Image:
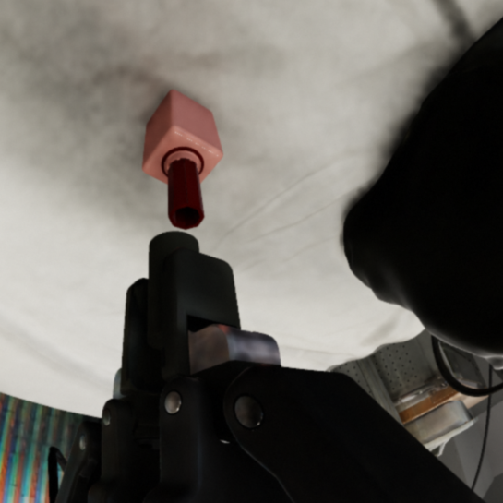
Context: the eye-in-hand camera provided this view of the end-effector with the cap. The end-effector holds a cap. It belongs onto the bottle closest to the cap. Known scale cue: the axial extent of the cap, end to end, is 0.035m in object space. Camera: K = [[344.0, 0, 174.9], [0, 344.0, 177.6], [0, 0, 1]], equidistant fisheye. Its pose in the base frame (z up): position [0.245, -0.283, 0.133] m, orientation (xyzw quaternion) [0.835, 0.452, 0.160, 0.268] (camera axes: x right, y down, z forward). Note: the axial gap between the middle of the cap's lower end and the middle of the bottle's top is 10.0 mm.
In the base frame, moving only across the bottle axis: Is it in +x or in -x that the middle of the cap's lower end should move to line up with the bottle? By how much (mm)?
-x, 1.0 mm

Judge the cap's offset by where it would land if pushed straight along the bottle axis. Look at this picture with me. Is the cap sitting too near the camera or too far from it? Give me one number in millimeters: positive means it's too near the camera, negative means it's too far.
-4.0 mm

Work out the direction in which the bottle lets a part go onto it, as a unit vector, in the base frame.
[0.00, 0.00, -1.00]

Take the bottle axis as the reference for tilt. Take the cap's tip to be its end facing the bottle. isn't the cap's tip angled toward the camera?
yes

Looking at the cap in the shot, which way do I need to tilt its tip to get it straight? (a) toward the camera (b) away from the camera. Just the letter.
b

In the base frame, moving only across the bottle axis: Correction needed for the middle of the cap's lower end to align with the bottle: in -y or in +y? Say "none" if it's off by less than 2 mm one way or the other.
+y
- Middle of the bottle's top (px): (186, 216)
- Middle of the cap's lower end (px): (173, 246)
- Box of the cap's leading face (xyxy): [148, 230, 198, 260]
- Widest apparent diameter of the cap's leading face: 50 px
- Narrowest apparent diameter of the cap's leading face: 30 px
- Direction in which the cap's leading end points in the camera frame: [-0.03, -0.66, 0.75]
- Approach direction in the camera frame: [-0.02, -0.59, 0.81]
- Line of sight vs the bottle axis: 42.9 degrees
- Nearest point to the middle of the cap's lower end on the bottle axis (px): (187, 237)
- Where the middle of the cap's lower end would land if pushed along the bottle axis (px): (173, 225)
